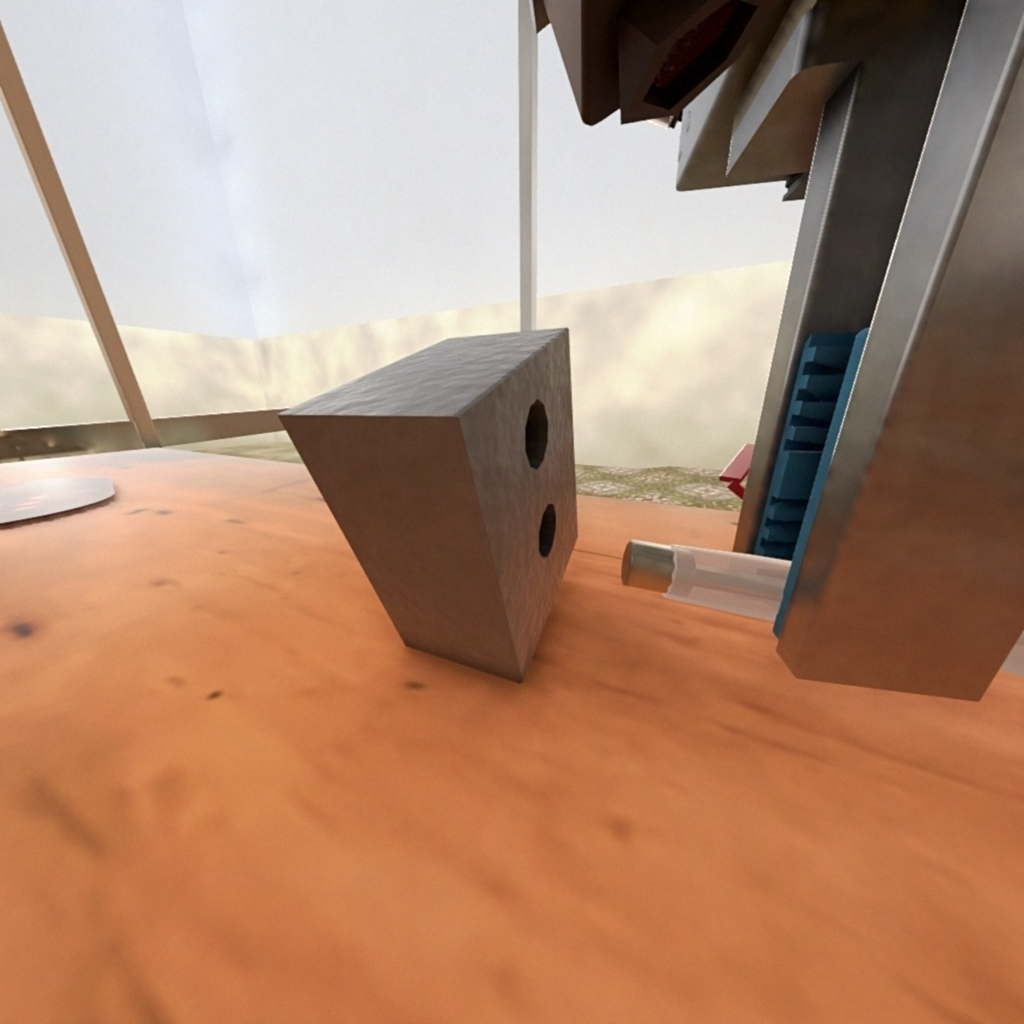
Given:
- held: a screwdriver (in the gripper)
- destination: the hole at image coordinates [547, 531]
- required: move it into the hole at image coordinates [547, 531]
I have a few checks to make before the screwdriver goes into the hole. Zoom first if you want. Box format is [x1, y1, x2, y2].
[420, 320, 870, 770]
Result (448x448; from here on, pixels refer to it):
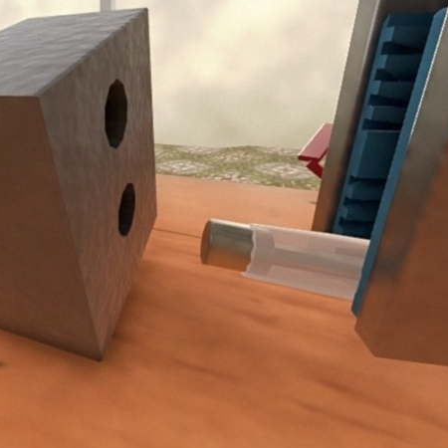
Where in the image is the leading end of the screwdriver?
[204, 241]
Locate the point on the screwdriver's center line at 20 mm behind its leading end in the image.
[318, 262]
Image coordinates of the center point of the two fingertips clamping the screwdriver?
[403, 302]
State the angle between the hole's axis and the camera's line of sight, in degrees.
74°
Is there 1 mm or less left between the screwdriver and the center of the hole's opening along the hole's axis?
No
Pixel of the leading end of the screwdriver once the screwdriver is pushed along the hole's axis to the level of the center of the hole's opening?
[112, 226]
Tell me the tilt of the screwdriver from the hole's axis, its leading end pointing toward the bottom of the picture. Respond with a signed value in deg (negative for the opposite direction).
-1
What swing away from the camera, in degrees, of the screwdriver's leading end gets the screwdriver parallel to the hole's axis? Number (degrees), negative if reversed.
15
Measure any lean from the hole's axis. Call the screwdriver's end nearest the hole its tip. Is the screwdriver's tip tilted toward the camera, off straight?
Yes.
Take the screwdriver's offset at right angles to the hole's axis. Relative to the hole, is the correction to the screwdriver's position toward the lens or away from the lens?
Away from the lens
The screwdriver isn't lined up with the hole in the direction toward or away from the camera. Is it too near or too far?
Too near
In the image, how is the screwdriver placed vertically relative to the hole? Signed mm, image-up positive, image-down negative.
-4.0 mm
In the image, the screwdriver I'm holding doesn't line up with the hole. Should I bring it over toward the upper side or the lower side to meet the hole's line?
upper
